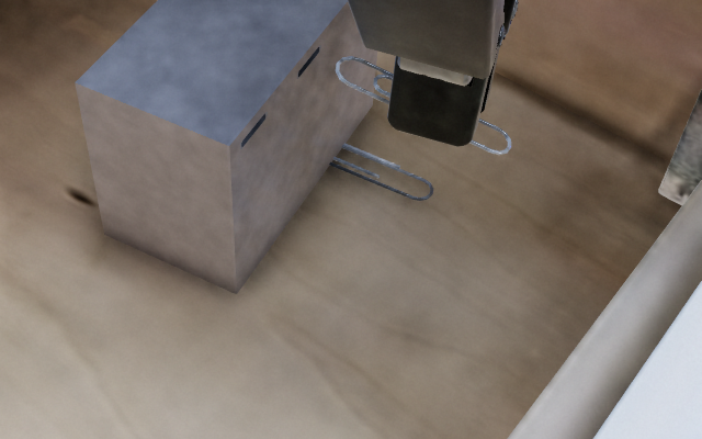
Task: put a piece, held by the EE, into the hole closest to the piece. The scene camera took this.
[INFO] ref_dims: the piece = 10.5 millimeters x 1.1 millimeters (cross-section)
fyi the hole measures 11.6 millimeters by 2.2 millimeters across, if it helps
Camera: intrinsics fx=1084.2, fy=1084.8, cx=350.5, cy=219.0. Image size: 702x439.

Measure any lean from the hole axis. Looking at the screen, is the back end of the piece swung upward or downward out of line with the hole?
downward
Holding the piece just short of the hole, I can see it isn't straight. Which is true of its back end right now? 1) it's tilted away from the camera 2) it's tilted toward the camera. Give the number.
1
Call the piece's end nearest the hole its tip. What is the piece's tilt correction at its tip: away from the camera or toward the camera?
The tip needs 16° away from the camera.
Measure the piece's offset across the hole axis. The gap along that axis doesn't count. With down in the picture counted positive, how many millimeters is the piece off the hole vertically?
-2 mm
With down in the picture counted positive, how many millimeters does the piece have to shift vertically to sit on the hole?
2 mm
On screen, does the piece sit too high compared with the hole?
Yes
